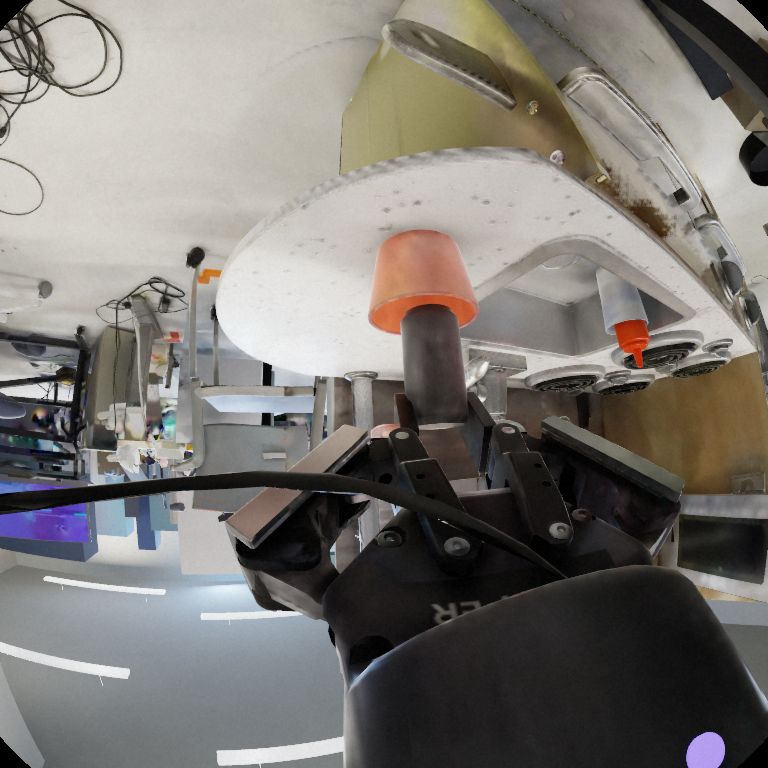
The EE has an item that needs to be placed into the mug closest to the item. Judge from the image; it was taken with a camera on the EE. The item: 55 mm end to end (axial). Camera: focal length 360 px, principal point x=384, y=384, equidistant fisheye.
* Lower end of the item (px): x=428, y=314
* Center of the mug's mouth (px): x=423, y=317
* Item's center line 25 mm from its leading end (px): x=433, y=363
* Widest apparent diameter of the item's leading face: 51 px
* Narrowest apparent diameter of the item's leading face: 21 px
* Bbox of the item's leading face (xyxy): [403, 303, 453, 324]
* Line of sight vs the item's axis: 65.8 deg
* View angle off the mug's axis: 67.9 deg
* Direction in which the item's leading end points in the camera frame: [-0.05, -0.97, 0.24]
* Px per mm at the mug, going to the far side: 0.7
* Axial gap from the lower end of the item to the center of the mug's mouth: 1 mm
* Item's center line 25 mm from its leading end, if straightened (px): x=432, y=363
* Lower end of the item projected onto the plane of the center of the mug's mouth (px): x=428, y=311
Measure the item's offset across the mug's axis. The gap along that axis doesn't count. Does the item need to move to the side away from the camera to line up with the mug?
Yes
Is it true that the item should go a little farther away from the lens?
Yes
